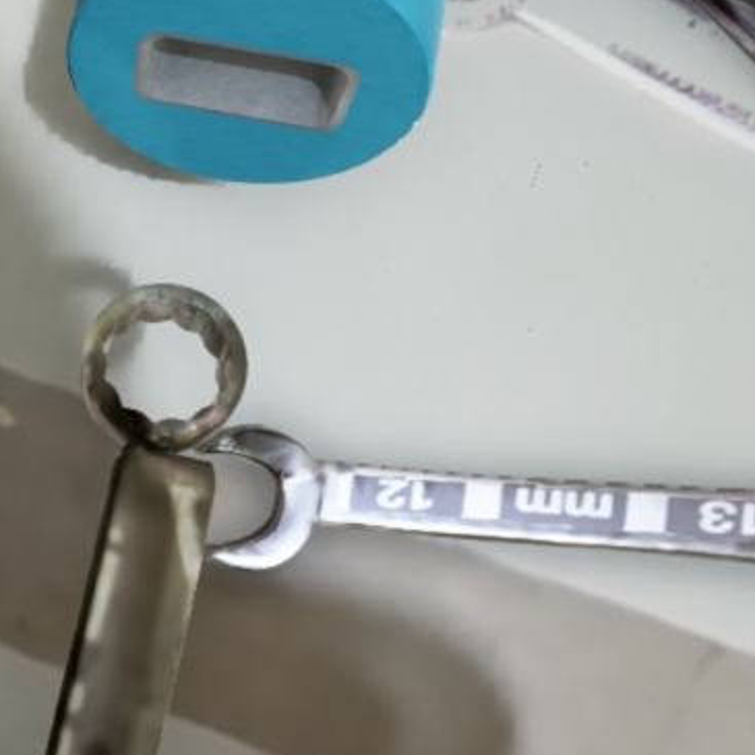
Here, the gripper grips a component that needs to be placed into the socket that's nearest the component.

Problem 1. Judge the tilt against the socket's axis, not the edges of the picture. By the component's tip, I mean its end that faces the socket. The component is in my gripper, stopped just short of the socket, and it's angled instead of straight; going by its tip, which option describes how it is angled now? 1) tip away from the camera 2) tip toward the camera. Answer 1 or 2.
2

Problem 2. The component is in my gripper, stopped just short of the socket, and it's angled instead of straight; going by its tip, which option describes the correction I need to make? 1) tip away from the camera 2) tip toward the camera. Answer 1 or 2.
1

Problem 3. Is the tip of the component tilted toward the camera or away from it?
toward

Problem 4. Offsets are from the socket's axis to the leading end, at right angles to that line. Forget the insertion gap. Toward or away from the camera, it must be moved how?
Toward the camera

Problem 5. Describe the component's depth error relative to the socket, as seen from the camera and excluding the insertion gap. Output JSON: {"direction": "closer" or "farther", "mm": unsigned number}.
{"direction": "farther", "mm": 2}

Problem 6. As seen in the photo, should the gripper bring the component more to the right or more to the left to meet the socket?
It should bring it more to the right.
